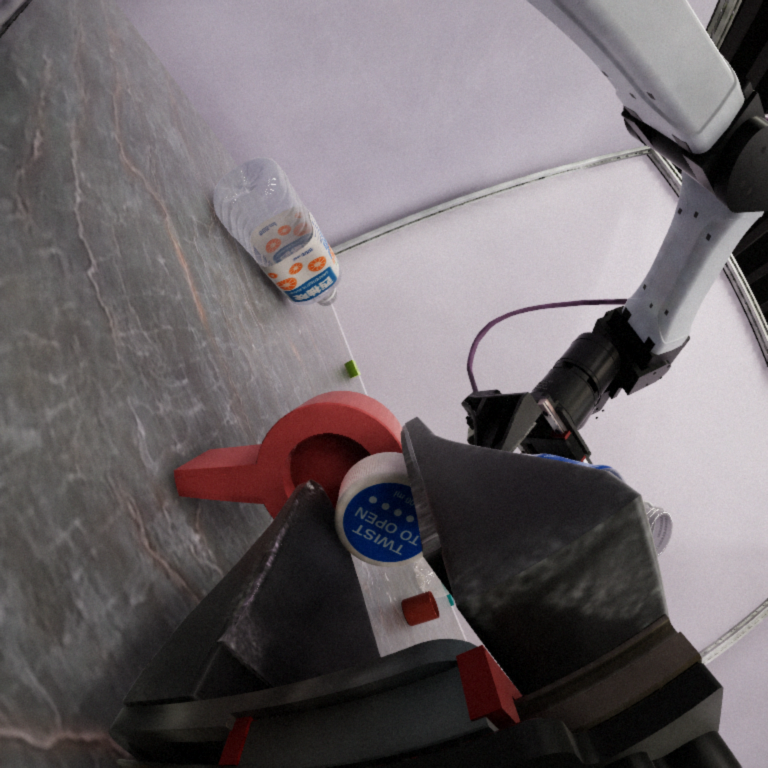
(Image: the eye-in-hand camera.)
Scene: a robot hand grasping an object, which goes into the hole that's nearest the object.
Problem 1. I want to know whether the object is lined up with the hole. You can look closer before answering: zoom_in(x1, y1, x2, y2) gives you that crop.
zoom_in(310, 360, 640, 690)
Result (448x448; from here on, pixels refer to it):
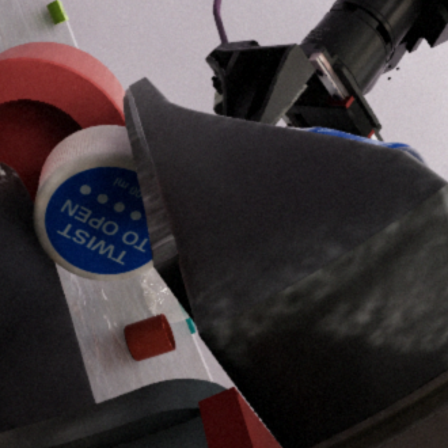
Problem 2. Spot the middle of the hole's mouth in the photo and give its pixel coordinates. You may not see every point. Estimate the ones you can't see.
(27, 165)
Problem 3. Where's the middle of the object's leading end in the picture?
(108, 189)
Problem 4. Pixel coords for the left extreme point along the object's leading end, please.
(41, 172)
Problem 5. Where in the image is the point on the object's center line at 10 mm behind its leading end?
(108, 210)
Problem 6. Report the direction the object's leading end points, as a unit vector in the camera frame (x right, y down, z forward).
[0.02, -0.16, 0.99]
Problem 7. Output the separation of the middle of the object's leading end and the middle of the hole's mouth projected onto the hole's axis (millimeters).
6
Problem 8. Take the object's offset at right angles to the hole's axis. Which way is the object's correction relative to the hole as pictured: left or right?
Left
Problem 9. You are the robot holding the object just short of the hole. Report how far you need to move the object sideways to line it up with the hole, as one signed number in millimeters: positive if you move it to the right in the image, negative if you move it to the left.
-19 mm
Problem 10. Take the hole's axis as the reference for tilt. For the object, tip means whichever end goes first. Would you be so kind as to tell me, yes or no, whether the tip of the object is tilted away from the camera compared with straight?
No
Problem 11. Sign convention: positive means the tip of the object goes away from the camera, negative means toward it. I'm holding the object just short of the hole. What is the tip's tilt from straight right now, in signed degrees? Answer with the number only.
-3.1
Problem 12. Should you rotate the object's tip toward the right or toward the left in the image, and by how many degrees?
Toward the right, 2.0°
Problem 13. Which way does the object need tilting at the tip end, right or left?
Right
